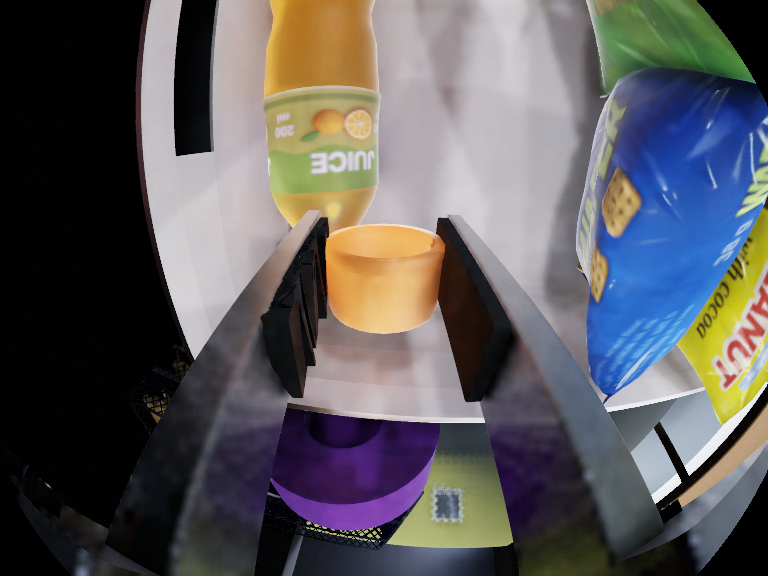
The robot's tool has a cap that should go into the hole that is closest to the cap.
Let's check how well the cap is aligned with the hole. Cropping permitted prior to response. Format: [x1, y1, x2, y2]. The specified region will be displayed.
[270, 120, 640, 490]
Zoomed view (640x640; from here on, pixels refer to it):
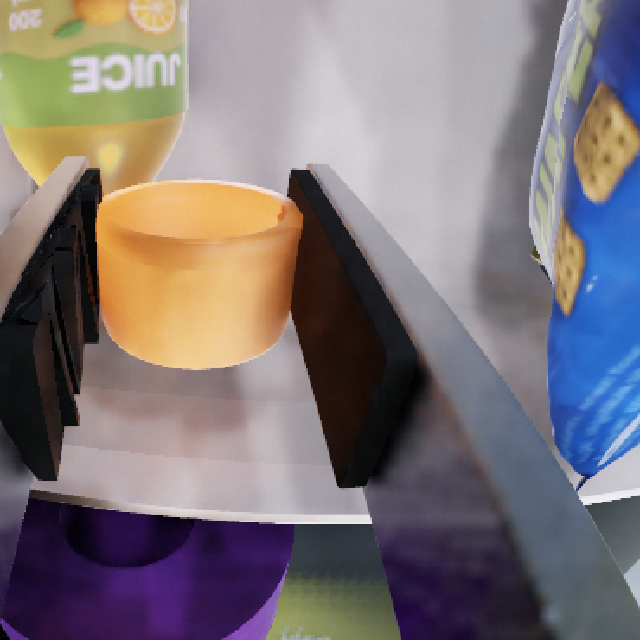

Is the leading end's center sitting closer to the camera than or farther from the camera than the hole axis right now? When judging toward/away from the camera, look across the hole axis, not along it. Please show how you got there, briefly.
Leading end at (195,319), hole at (126,511)
Gap along the axis ≈ 54.0 mm
Pushed straight in, it lands at (194,525)
Its miss has a component of 17.2 px closer to the camera
Scale that way ≈ 3.33 px/mm
Offset = 17.2 / 3.33 = 5.2 mm
=> Closer
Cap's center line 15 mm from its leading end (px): (196,232)
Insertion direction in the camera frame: [-0.01, 0.90, 0.44]
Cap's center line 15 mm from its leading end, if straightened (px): (196,231)
